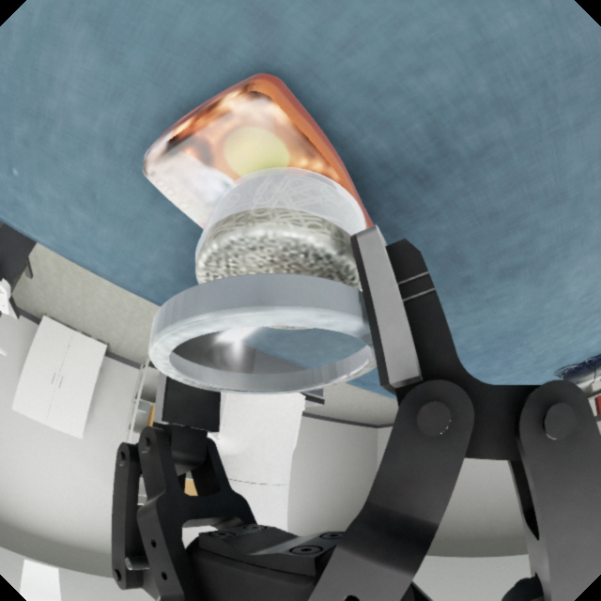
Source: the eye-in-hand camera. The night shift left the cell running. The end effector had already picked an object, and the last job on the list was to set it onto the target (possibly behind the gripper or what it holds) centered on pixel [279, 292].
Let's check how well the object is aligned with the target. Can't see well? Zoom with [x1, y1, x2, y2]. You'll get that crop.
[80, 90, 410, 420]
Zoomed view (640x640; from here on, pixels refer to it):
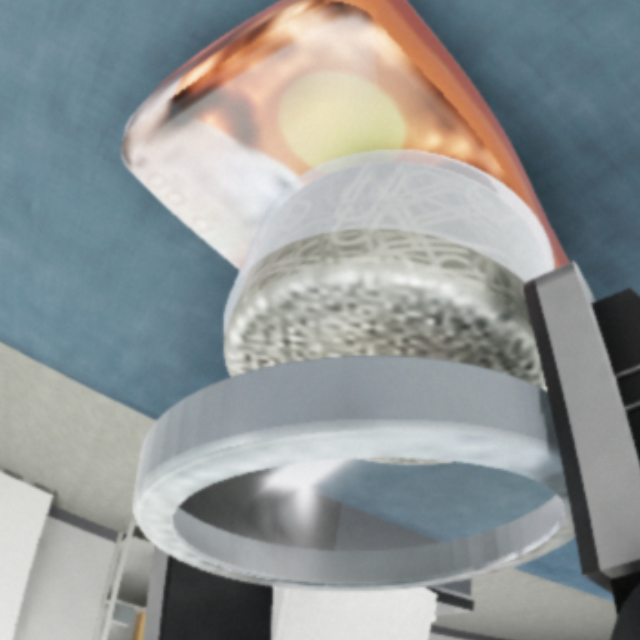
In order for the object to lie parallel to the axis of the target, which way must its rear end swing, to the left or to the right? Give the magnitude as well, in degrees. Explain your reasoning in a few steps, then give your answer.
Leading end at (367, 489)
10 mm back along its center line: (369, 558)
If it were straight, that would be at (358, 557)
The difference has a component of 11.7 px to the right
At about 7.53 px/mm, that's 11.7 / 7.53 = 1.6 mm
Its rear end leans asin(1.6 / 10) = 9° that way, so its leading end points to the left
=> left, 9°
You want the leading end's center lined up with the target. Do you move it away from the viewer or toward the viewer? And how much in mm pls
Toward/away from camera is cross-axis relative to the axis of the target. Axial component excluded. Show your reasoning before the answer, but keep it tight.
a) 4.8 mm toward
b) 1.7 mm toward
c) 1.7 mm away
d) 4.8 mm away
Leading end at (367, 489), target at (385, 392)
Gap along the axis ≈ 19.7 mm
Pushed straight on, it lands at (383, 375)
Its miss has a component of 16.8 px toward the viewer
Scale that way ≈ 3.5 px/mm
Offset = 16.8 / 3.5 = 4.8 mm
=> d
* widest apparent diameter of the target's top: 335 px
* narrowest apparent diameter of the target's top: 195 px
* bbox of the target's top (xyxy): [223, 269, 554, 468]
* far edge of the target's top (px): (375, 465)
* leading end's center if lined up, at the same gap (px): (371, 503)
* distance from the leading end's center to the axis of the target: 4.9 mm
